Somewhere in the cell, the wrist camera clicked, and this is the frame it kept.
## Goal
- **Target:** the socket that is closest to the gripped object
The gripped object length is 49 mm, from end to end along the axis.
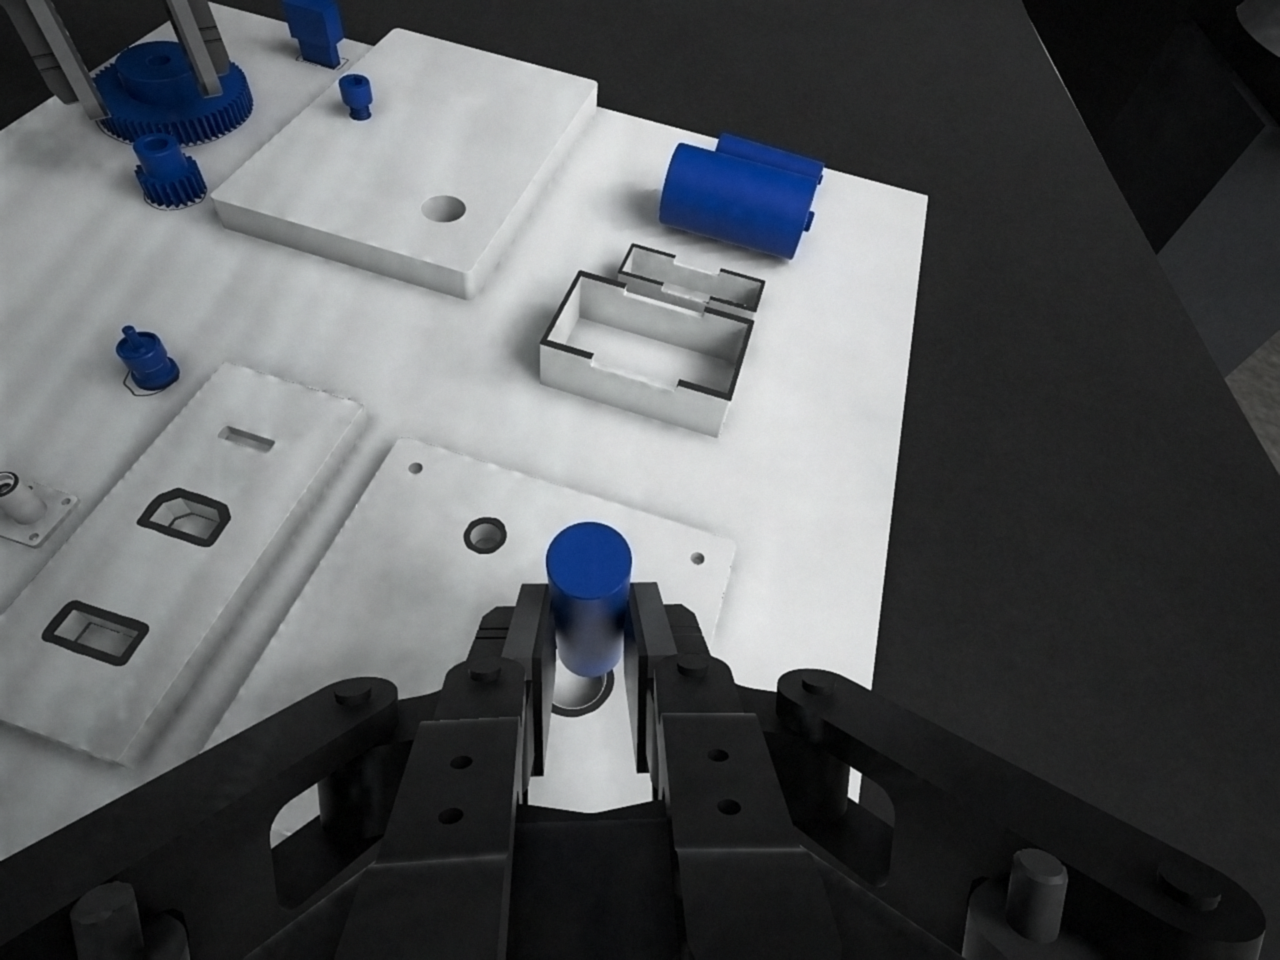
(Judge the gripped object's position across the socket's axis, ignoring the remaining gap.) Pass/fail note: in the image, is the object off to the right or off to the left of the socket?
Off to the right

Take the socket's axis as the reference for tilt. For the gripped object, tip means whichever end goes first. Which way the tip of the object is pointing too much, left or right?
It points too much to the right.

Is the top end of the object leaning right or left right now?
Left

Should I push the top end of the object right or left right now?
Right

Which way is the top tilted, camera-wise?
Toward the camera.

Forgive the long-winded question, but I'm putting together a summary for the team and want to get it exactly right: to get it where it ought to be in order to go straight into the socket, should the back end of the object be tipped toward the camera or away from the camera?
Away

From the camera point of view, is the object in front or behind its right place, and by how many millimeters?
Behind, 1.0 mm
